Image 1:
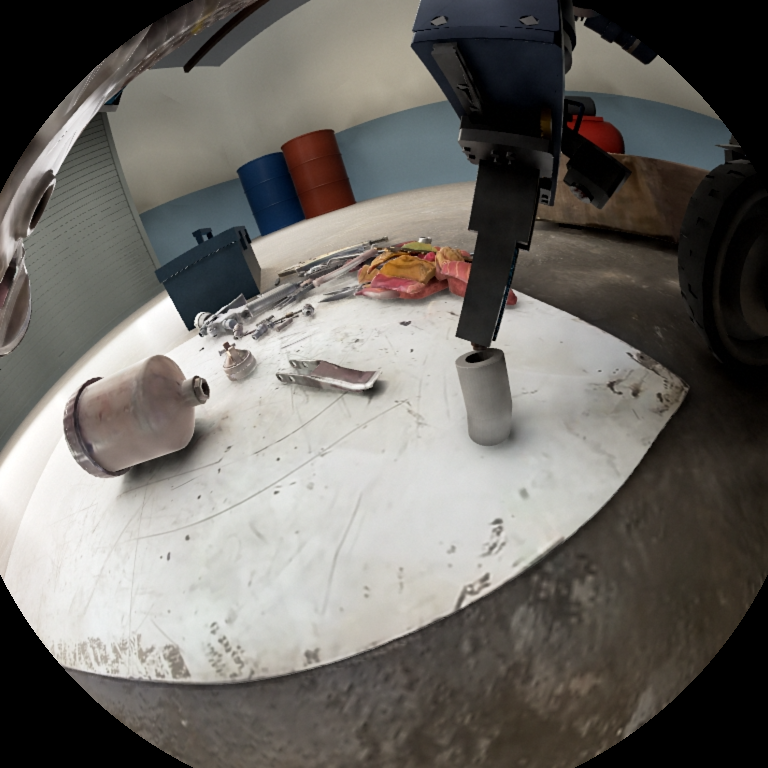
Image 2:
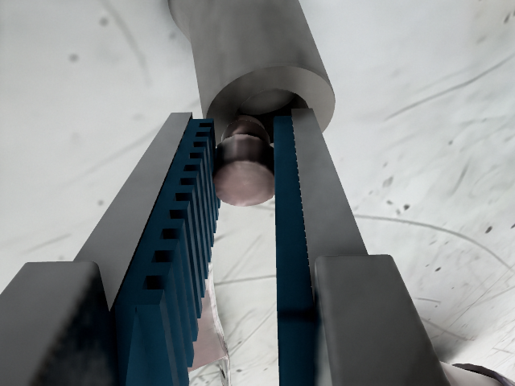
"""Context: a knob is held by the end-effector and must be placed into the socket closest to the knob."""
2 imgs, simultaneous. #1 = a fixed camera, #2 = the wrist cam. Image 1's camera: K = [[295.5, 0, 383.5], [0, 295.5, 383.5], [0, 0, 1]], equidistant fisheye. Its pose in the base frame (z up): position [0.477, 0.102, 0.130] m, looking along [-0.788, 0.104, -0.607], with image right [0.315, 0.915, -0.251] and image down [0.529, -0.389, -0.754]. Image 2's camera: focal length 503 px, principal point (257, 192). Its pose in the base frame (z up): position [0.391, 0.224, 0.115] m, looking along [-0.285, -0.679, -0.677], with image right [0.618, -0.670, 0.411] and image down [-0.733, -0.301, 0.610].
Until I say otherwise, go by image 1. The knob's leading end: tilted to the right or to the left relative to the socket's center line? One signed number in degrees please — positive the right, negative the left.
-11
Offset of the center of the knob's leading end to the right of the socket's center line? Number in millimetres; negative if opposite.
1
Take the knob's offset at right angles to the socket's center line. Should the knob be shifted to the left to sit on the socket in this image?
Yes
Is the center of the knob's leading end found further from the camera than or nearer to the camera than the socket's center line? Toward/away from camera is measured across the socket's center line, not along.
Further
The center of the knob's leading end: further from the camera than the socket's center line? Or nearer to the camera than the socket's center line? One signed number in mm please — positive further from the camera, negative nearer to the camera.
5
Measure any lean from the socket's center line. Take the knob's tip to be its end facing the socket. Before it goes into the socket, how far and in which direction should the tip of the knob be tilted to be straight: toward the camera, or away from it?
8° away from the camera
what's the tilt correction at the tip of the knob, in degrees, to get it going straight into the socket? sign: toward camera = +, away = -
-8°
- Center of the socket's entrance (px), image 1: (479, 356)
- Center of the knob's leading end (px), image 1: (480, 349)
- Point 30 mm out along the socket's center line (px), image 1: (464, 296)
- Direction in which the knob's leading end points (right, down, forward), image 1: [0.10, 0.96, 0.25]
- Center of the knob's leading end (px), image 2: (245, 130)
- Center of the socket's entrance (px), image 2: (270, 118)
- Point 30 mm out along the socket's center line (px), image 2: (309, 260)
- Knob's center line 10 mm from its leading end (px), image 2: (243, 168)
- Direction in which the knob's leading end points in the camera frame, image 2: [0.01, -0.72, 0.69]
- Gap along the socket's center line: 2 mm
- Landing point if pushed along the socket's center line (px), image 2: (243, 122)
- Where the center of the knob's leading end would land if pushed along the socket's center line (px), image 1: (480, 353)
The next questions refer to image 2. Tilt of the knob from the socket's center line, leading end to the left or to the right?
Right
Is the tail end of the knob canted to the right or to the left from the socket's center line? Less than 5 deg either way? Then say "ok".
Left
